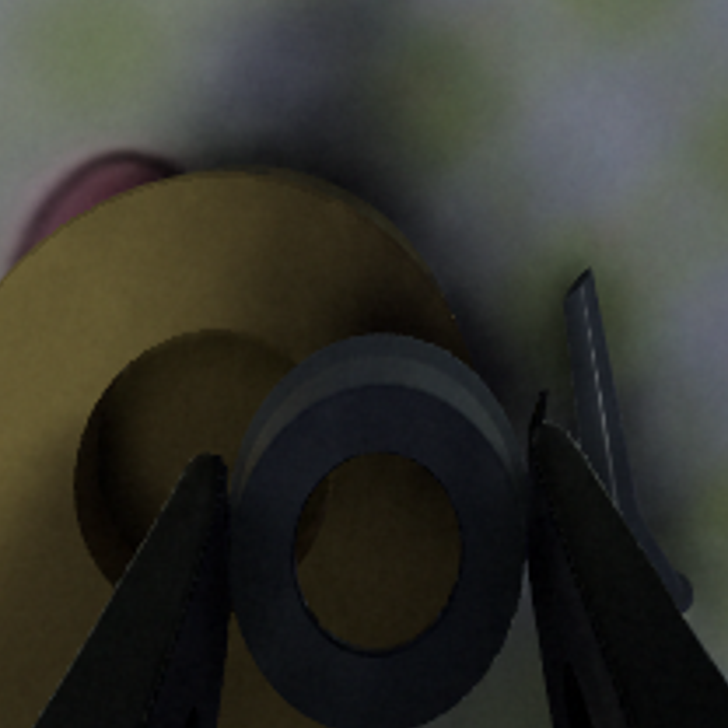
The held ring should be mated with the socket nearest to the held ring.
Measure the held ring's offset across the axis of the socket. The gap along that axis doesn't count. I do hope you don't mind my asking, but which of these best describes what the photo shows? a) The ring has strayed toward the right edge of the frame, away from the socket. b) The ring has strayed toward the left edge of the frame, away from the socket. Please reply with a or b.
a

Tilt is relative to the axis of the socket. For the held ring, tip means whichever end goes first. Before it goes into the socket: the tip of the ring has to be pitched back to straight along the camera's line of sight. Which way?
Toward the lens

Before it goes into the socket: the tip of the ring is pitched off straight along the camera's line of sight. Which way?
Away from the lens

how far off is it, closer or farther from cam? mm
closer, 10 mm

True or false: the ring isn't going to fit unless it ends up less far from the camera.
False
